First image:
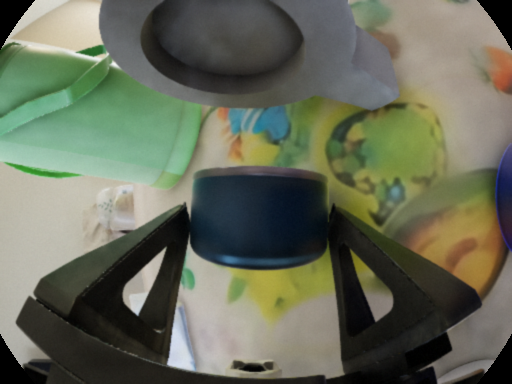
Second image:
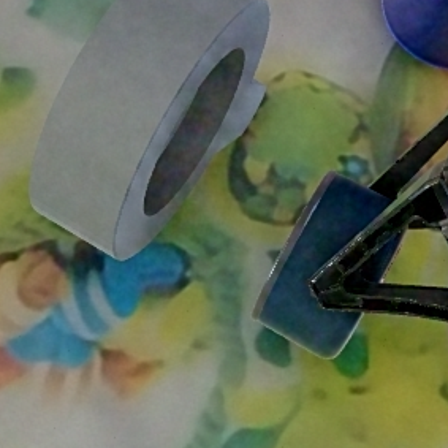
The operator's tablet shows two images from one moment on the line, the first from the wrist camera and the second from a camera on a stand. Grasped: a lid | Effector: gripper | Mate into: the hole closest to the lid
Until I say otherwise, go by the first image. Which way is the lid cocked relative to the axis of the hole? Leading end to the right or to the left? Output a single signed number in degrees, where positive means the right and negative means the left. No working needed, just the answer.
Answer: -3
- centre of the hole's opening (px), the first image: [220, 54]
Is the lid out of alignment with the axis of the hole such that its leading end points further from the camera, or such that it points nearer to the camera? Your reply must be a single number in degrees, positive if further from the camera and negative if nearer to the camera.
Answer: 0
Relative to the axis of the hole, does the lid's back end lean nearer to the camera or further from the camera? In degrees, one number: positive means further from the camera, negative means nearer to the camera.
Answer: 0
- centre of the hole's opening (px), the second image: [195, 133]
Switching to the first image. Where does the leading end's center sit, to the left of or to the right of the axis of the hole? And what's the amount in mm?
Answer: right, 27.3 mm
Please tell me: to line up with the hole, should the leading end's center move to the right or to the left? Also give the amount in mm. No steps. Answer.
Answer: left, 27.3 mm
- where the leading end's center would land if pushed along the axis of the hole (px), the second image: [187, 183]
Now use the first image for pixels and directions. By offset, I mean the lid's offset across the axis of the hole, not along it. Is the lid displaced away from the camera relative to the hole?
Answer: Yes
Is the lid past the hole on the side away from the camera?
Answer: Yes
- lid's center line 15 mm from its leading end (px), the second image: [321, 260]
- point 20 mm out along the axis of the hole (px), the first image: [212, 90]
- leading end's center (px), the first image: [260, 177]
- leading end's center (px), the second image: [289, 243]
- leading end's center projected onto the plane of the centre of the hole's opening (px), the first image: [268, 93]
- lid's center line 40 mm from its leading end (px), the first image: [258, 252]
